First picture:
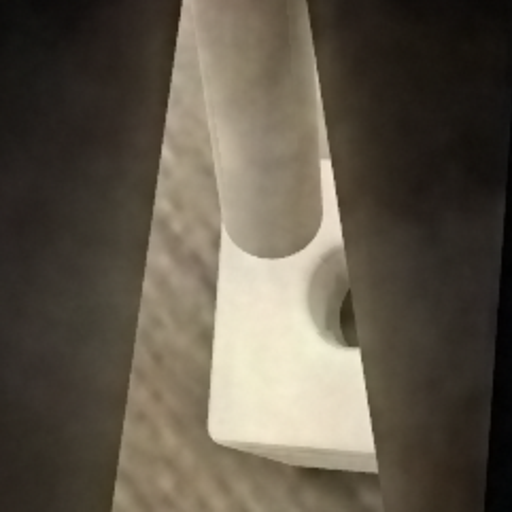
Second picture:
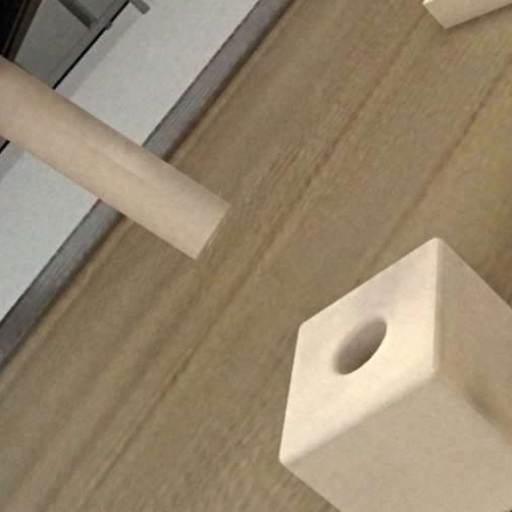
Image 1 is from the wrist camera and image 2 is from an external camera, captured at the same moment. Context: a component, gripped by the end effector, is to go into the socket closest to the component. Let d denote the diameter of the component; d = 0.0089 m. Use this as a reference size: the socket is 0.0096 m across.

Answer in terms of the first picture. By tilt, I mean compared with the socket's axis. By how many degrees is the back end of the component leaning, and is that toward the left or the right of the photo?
14°, toward the right.
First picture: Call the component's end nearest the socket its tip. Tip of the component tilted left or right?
Left
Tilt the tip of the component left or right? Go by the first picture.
Right
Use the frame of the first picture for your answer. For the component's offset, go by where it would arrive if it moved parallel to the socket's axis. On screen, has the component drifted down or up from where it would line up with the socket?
Up
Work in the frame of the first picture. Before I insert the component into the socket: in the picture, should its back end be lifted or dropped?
Dropped
